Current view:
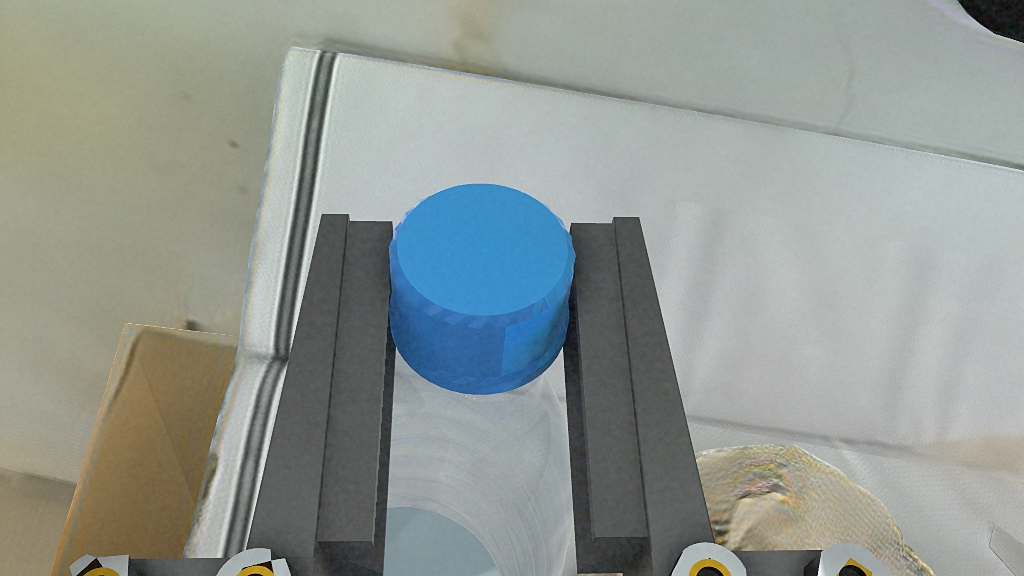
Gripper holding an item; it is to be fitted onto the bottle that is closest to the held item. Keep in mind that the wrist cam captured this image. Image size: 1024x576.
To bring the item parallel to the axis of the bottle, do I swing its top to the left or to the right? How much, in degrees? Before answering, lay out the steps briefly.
Leading end at (479, 317)
20 mm back along its center line: (482, 249)
If it were straight, that would be at (497, 251)
The difference has a component of 14.8 px to the left
At about 6.04 px/mm, that's 14.8 / 6.04 = 2.5 mm
Its top leans asin(2.5 / 20) = 7° that way, so its leading end points to the right
So: right, 7°
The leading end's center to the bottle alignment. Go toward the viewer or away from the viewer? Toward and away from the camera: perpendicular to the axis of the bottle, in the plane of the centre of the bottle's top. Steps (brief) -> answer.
Leading end at (479, 317), bottle at (484, 337)
Gap along the axis ≈ 4.3 mm
Pushed straight on, it lands at (475, 329)
Its miss has a component of 5.3 px away from the viewer
Scale that way ≈ 4.43 px/mm
Offset = 5.3 / 4.43 = 1.2 mm
So: toward
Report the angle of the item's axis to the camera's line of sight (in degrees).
34°
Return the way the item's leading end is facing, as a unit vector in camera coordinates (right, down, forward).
[-0.06, 0.59, 0.80]
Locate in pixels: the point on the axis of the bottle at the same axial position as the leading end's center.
(487, 325)
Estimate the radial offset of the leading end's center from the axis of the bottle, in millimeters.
2.3 mm
